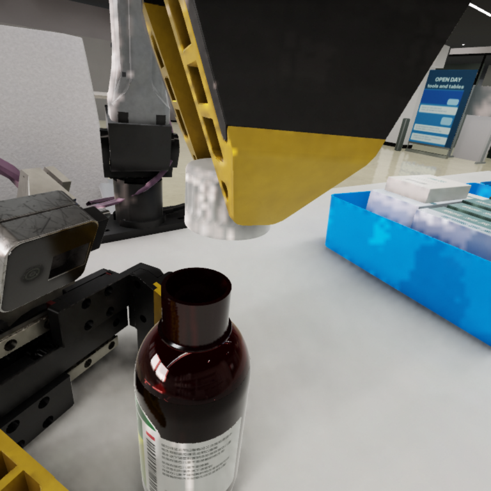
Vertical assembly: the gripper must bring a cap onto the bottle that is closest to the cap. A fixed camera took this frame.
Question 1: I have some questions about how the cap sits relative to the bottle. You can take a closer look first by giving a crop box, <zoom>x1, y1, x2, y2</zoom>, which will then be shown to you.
<zoom>100, 120, 320, 340</zoom>
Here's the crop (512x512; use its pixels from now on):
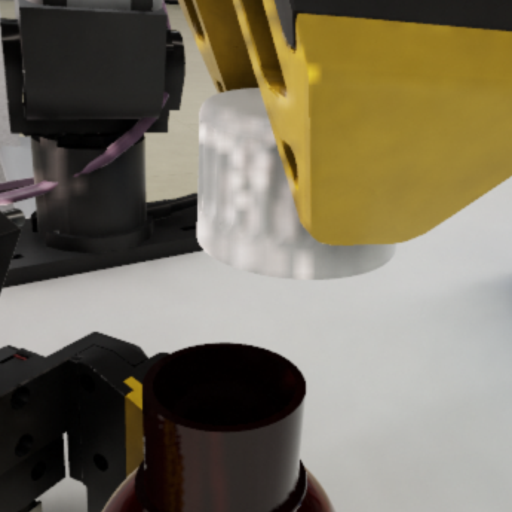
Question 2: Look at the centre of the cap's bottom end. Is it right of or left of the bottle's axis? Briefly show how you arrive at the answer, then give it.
Bottom at (297, 239), bottle at (225, 383)
Gap along the axis ≈ 23.5 mm
Pushed straight on, it lands at (287, 372)
Its miss has a component of 61.3 px right
Scale that way ≈ 6.23 px/mm
Offset = 61.3 / 6.23 = 9.8 mm
=> Right
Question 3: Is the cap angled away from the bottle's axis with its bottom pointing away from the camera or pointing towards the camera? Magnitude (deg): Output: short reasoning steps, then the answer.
If it were straight, the cap would be seen about 69° from end-on
It's seen about 69° from end-on
Its upper end leans 69 - 69 = 0°
=> 0°
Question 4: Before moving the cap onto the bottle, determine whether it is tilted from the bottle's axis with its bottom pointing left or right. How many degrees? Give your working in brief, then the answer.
Bottom at (297, 239)
10 mm back along its center line: (301, 175)
If it were straight, that would be at (302, 175)
The difference has a component of 0.5 px left
At about 6.9 px/mm, that's 0.5 / 6.9 = 0.1 mm
Its upper end leans asin(0.1 / 10) = 1° that way, so its bottom points right
=> Right, 1°
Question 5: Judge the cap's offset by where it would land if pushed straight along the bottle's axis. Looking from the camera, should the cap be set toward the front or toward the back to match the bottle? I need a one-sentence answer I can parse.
It should be set toward the front.
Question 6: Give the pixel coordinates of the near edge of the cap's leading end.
(299, 280)
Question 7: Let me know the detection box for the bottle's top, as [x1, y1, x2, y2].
[141, 342, 306, 432]
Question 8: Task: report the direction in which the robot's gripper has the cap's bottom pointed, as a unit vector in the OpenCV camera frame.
[-0.08, 0.90, 0.42]
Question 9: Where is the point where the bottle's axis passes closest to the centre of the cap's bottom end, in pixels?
(230, 245)
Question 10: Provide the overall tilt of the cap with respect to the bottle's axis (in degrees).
1°
